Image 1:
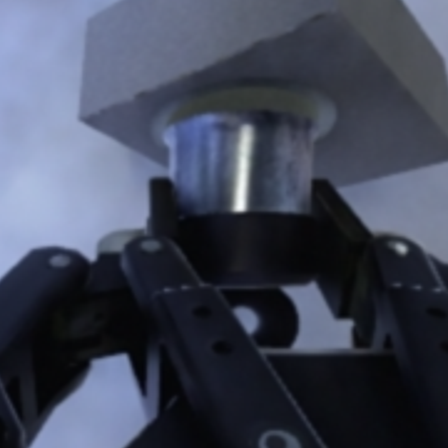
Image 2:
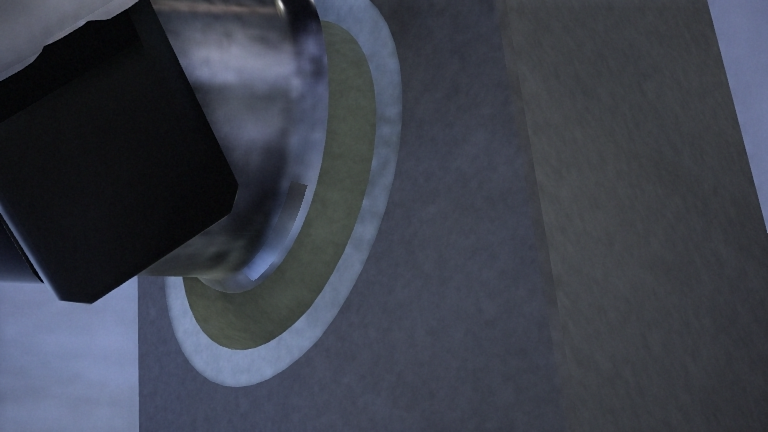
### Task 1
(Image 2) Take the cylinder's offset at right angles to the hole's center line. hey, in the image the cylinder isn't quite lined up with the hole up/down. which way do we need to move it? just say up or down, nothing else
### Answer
down
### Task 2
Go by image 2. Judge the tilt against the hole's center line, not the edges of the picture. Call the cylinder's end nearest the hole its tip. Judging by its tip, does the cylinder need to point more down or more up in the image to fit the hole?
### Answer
down
